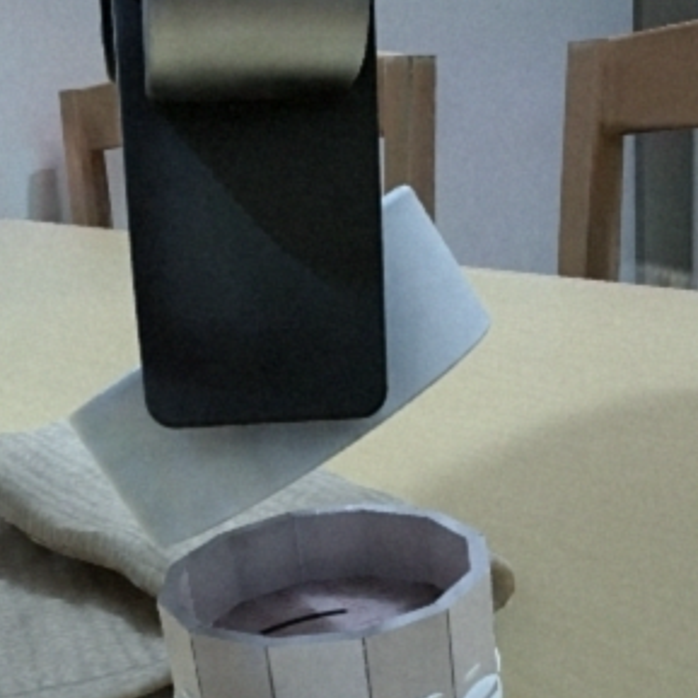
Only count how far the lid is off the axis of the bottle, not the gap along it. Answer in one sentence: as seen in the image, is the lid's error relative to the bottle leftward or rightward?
Its error is rightward.
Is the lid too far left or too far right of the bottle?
right
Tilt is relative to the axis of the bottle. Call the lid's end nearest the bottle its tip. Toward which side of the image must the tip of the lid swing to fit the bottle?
Left
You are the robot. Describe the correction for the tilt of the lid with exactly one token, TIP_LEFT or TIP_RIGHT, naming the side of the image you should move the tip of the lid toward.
TIP_LEFT
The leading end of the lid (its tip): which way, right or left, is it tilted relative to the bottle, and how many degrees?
Right, 25°
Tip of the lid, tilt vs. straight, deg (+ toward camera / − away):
10°
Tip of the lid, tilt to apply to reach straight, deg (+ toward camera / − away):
-10°
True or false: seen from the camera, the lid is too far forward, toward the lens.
False
